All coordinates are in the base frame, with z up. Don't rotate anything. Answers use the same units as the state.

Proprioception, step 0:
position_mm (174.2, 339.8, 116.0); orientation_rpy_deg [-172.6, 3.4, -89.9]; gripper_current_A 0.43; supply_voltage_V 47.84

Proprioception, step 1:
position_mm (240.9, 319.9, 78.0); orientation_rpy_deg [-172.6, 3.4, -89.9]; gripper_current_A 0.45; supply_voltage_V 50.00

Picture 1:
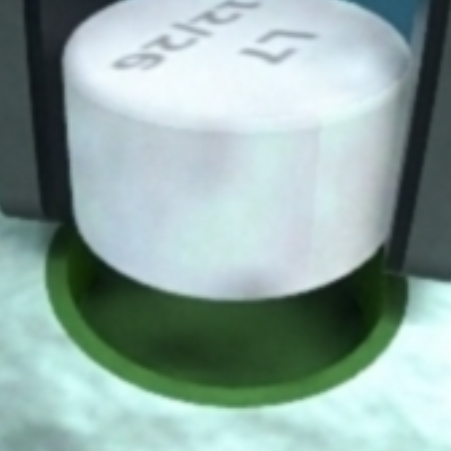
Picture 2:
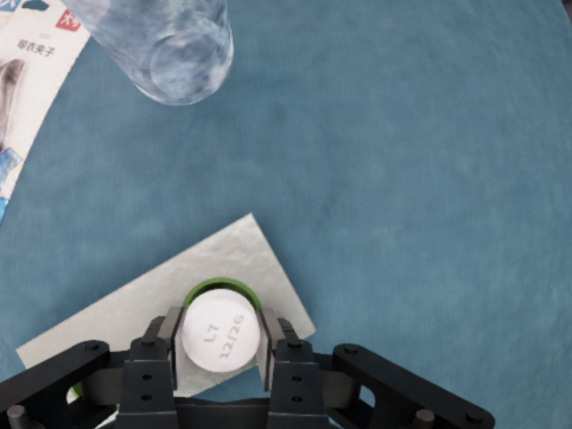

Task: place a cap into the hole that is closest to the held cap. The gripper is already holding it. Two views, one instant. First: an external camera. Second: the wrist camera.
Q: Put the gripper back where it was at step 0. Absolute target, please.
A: (174.2, 339.8, 116.0)
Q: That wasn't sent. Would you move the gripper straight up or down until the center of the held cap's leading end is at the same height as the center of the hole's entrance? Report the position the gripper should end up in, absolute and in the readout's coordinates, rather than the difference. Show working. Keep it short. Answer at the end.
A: Now at (240.9, 319.9, 78.0)
Move by (0.0, 0.0, -8.5)
x: 240.9 + 0.0 = 240.9
y: 319.9 + 0.0 = 319.9
z: 78.0 - 8.5 = 69.5
Answer: (240.9, 319.9, 69.5)
